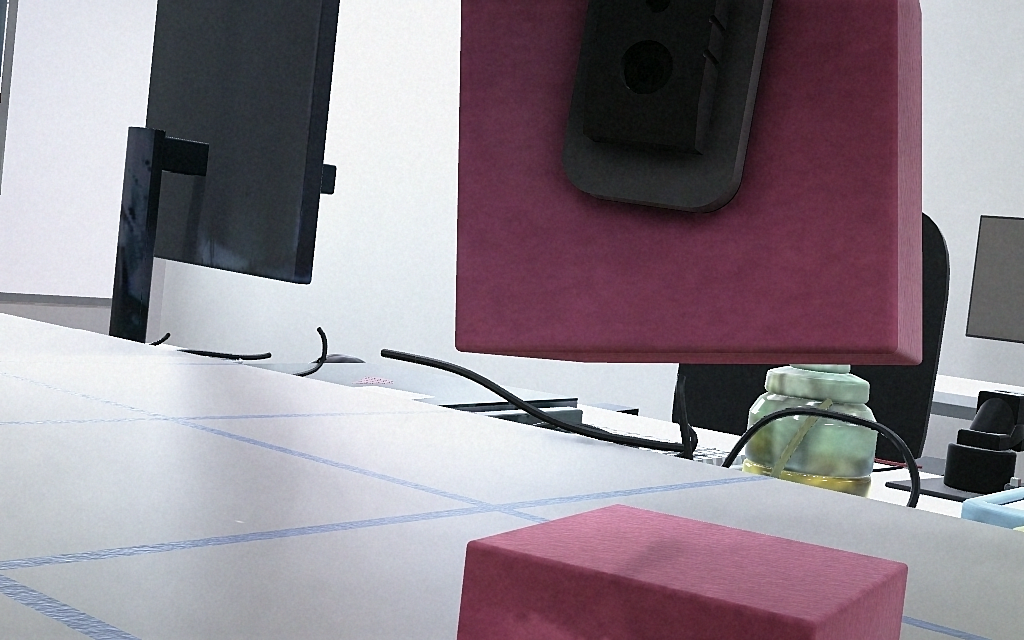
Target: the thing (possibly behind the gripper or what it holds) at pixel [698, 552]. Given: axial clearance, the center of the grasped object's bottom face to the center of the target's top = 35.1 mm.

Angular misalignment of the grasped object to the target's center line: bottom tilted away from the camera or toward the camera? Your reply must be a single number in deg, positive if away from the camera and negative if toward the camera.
-5
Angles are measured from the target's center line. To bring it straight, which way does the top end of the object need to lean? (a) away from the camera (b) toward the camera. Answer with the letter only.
b
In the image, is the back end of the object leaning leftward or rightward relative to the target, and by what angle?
Leftward, 6°
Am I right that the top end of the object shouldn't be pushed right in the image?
No
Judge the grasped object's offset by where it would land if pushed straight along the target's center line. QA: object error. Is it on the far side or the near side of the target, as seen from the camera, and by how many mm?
Near side, 31.9 mm
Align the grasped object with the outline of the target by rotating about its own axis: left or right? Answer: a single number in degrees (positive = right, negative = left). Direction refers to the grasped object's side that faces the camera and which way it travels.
-9
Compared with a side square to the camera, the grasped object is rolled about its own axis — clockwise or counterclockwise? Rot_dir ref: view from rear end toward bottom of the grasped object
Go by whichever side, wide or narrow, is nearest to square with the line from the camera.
clockwise
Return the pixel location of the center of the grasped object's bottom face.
x=709, y=359
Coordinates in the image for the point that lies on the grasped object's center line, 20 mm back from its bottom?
x=710, y=224
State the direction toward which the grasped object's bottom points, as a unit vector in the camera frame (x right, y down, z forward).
[-0.02, 1.00, -0.05]
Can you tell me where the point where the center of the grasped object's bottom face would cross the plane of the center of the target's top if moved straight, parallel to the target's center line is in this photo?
x=681, y=593
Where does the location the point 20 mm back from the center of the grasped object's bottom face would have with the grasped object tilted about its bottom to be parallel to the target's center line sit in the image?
x=724, y=223
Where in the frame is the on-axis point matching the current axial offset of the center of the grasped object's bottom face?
x=721, y=349
